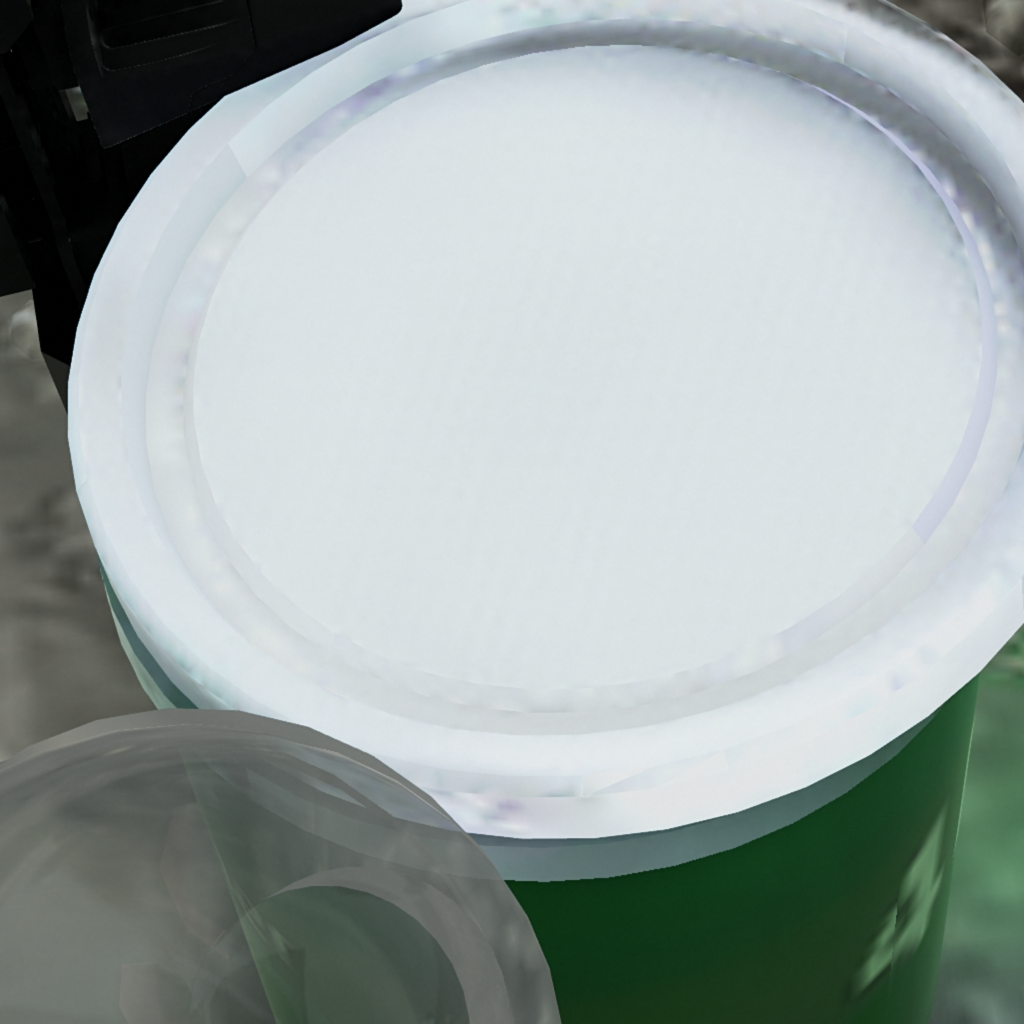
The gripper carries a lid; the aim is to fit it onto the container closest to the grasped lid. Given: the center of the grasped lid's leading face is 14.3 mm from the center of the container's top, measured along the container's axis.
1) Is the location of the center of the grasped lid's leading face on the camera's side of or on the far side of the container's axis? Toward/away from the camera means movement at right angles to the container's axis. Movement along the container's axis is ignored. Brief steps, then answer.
Lower end at (590, 385), container at (553, 459)
Gap along the axis ≈ 14.3 mm
Pushed straight on, it lands at (594, 429)
Its miss has a component of 26.2 px away from the camera
Scale that way ≈ 3.63 px/mm
Offset = 26.2 / 3.63 = 7.2 mm
Final answer: far side
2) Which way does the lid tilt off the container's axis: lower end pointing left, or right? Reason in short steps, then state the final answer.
Lower end at (590, 385)
10 mm back along its center line: (584, 357)
If it were straight, that would be at (587, 354)
The difference has a component of 3.6 px left
At about 4.83 px/mm, that's 3.6 / 4.83 = 0.7 mm
Its tail end leans asin(0.7 / 10) = 4° that way, so its lower end points right
Final answer: right
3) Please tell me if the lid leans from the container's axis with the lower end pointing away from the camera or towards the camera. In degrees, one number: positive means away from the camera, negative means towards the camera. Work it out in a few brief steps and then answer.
Lower end at (590, 385)
10 mm back along its center line: (584, 357)
If it were straight, that would be at (587, 354)
The difference has a component of 2.8 px towards the camera
At about 3.64 px/mm, that's 2.8 / 3.64 = 0.8 mm
Its tail end leans asin(0.8 / 10) = 5° that way, so its lower end points away from the camera
Final answer: 5
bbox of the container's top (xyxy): [93, 126, 1022, 847]
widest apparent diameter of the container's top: 930 px
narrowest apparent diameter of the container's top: 716 px
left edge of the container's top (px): (90, 503)
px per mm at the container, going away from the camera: 3.7
